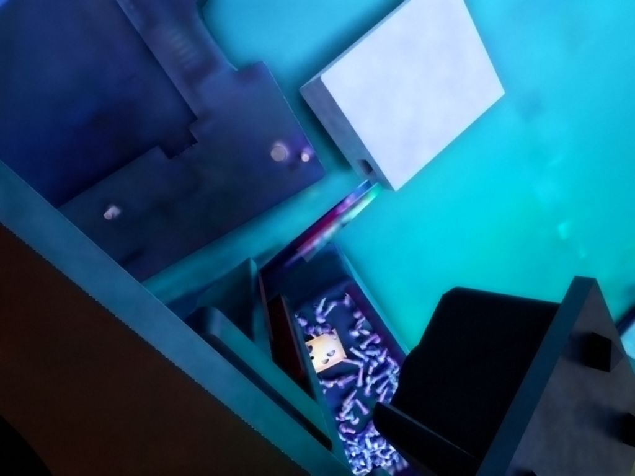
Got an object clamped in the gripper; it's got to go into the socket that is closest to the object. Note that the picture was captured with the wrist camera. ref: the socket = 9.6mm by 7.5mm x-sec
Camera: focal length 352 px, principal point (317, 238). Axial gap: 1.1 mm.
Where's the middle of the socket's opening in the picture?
(366, 167)
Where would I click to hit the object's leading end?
(375, 184)
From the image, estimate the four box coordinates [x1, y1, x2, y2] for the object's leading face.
[366, 179, 383, 189]
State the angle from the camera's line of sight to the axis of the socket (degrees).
71°
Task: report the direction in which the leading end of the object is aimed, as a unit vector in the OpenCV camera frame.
[0.73, -0.67, 0.11]
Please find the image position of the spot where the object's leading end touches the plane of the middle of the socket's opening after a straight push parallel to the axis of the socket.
(377, 182)
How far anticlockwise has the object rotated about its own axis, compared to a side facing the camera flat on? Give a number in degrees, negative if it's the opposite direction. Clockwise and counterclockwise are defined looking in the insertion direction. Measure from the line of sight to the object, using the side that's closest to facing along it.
-29
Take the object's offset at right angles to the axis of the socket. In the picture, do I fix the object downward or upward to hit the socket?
Fix it upward in the picture.
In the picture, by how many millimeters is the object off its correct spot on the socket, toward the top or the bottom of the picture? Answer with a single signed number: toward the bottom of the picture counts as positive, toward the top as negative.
+6.4 mm
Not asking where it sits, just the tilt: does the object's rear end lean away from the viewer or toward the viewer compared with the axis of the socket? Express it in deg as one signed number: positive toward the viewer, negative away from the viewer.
+1
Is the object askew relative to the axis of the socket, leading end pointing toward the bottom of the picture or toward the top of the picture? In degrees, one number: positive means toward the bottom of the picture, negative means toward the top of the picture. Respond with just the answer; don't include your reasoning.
-1
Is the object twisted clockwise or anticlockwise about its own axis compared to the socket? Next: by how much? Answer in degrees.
clockwise, 6°
